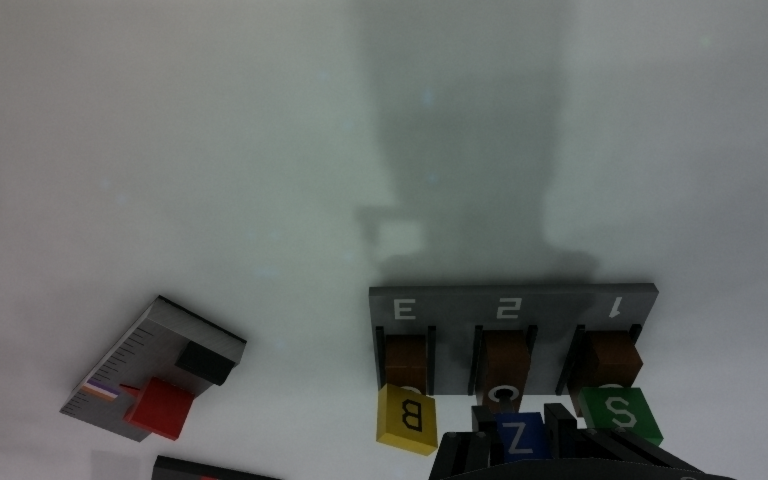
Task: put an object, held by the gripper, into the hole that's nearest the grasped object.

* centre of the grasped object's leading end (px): (504, 397)
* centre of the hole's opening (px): (503, 393)
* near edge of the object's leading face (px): (503, 394)
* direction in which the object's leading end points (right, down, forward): [0.00, -0.56, 0.83]

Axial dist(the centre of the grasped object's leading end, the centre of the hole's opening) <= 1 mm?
yes
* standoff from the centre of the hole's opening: 0.1 cm
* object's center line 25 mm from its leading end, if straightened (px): (514, 450)
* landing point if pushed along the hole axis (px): (503, 396)
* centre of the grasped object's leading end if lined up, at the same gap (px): (503, 395)

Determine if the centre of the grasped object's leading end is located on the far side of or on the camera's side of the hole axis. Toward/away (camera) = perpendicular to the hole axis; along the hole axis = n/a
far side

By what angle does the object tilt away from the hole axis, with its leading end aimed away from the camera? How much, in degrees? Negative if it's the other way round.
4.3

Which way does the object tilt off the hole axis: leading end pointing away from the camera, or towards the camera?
away
